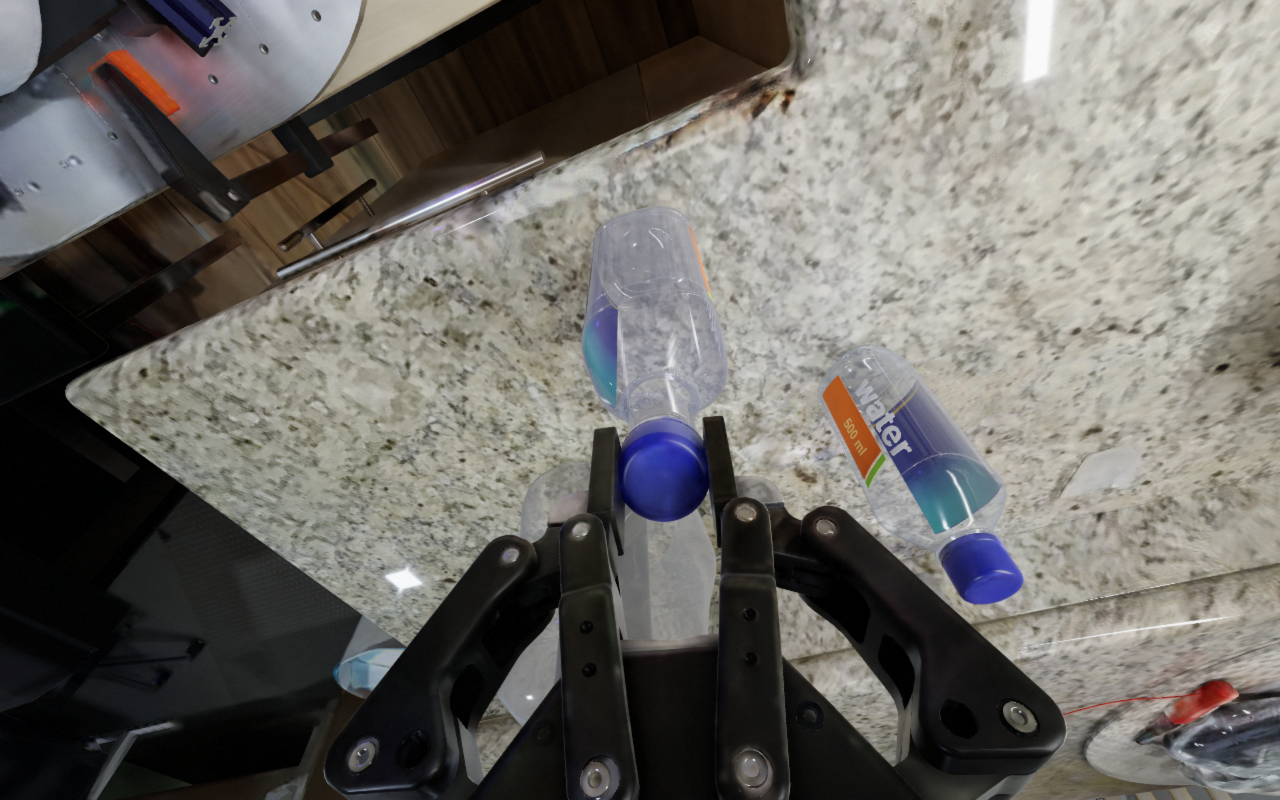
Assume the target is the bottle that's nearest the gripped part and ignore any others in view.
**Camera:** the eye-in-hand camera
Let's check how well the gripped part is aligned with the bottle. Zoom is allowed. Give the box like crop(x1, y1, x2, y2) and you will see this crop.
crop(560, 380, 730, 550)
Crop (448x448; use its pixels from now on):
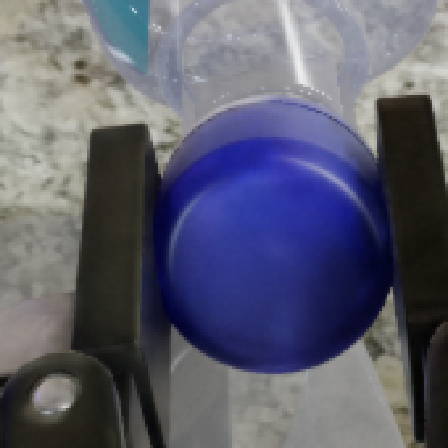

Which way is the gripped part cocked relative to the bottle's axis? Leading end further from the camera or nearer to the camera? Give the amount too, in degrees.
further, 27 degrees

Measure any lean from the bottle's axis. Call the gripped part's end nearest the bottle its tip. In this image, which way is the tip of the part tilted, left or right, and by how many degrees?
Right, 2 degrees

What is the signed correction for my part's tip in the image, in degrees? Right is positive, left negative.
-2°
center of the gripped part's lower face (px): [272, 204]
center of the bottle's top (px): [271, 150]
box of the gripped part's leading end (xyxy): [159, 94, 387, 311]
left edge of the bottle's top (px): [182, 158]
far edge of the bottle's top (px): [276, 214]
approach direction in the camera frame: [-0.02, -0.61, 0.79]
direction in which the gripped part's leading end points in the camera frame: [0.05, -0.20, 0.98]
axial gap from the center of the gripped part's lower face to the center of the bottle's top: 11.4 mm
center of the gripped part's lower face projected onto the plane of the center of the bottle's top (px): [267, 148]
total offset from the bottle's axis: 0.7 mm
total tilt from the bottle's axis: 27 degrees
